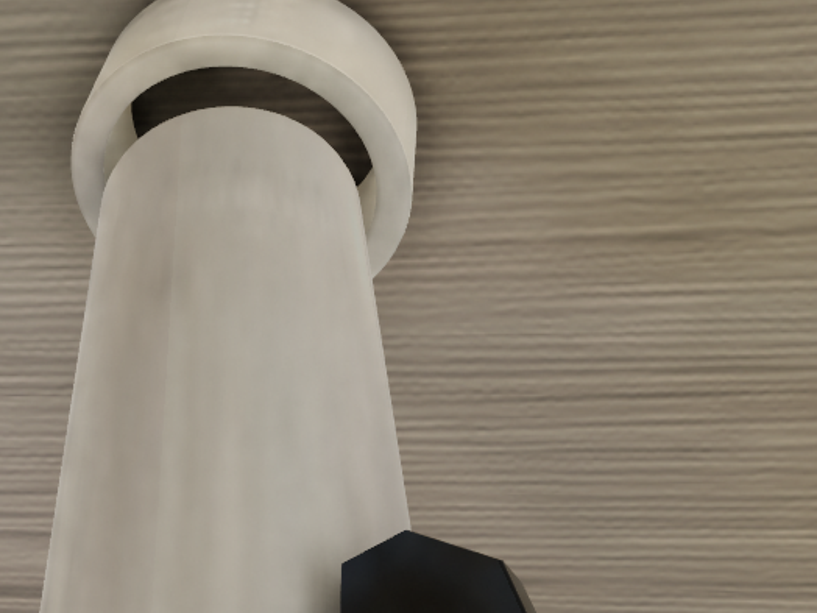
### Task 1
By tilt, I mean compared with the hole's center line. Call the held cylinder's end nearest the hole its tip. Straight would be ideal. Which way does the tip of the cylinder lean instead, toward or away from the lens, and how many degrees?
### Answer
Away from the lens, 4.3°
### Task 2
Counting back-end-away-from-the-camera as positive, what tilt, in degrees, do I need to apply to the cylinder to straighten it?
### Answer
4.3 degrees
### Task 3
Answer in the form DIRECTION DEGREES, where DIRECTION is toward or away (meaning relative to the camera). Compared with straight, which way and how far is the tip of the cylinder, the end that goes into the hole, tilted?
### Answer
away 4.3
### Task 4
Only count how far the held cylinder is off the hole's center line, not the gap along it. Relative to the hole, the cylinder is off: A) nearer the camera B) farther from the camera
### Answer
A
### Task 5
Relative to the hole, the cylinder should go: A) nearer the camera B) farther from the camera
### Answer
B
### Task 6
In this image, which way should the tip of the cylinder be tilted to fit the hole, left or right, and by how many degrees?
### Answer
Right, 8.5 degrees
